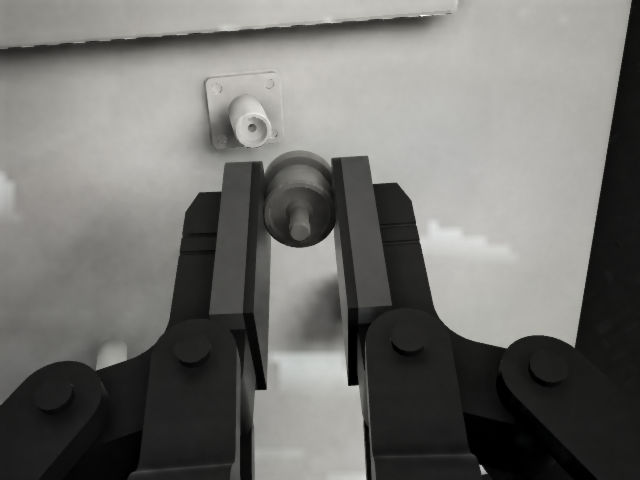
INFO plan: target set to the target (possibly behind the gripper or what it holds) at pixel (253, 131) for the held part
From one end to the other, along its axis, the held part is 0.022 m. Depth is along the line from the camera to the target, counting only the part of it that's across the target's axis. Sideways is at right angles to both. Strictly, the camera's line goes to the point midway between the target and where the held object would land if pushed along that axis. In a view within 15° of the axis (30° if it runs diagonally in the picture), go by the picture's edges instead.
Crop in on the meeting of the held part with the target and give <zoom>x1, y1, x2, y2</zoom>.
<zoom>190, 70, 400, 280</zoom>
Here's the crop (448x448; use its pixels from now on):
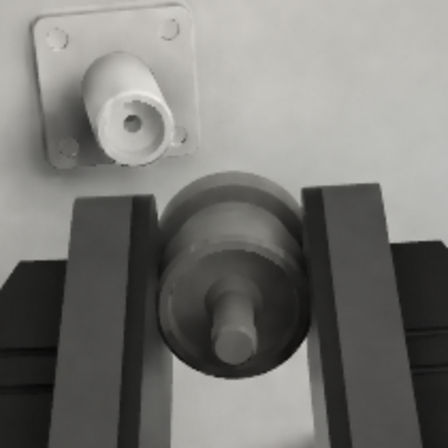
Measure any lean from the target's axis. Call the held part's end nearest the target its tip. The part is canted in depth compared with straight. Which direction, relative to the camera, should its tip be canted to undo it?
Toward the camera
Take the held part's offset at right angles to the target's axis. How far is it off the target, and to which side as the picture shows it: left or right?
4 mm to the right
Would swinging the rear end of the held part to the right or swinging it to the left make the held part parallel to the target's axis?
Right
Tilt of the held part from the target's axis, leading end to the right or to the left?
Right
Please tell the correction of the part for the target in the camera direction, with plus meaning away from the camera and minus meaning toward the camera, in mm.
-7 mm
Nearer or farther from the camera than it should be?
farther
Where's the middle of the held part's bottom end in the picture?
(233, 244)
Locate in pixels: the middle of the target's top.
(135, 130)
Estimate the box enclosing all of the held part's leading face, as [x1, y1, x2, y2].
[154, 169, 311, 315]
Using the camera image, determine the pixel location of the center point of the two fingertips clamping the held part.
(234, 319)
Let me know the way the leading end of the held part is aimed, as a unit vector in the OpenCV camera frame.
[-0.03, -0.45, 0.89]
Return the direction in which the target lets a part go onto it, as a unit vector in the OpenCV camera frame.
[-0.21, -0.45, 0.87]
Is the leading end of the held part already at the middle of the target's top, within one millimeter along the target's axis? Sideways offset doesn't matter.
No
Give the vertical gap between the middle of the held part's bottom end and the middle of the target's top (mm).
20 mm
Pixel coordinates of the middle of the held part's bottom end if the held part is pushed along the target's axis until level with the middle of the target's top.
(198, 172)
